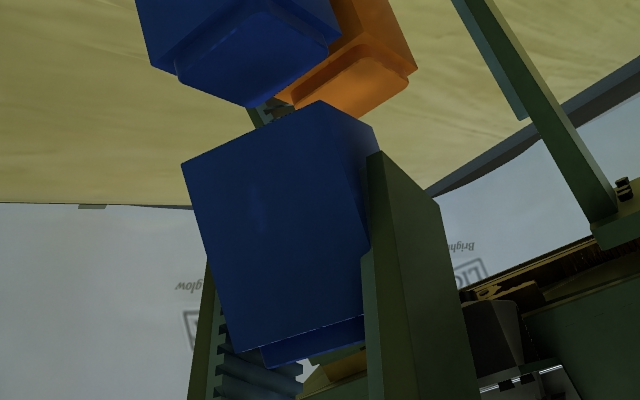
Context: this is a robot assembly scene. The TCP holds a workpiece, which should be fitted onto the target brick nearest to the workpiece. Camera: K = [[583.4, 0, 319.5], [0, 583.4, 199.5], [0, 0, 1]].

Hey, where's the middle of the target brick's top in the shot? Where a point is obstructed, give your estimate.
(256, 66)
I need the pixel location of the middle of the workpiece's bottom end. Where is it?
(282, 143)
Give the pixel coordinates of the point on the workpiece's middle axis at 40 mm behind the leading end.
(341, 324)
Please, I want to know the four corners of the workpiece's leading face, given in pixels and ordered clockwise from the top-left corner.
(179, 163), (320, 98), (372, 126), (255, 175)
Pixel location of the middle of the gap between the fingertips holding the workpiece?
(322, 220)
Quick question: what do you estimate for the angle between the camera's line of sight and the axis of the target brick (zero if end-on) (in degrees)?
56 degrees
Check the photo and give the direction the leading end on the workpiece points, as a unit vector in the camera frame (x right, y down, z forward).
[-0.31, -0.94, 0.16]
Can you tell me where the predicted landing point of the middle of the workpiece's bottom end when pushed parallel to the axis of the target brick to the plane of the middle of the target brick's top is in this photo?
(258, 67)
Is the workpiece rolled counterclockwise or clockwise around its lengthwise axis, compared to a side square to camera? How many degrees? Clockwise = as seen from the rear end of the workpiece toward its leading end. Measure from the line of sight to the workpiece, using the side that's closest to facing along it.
counterclockwise, 22 degrees
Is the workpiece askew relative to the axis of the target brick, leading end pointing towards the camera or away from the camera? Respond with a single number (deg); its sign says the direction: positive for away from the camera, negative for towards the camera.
-11
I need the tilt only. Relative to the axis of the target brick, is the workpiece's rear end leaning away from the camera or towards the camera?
away
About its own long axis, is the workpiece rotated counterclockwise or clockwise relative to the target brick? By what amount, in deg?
clockwise, 9 degrees
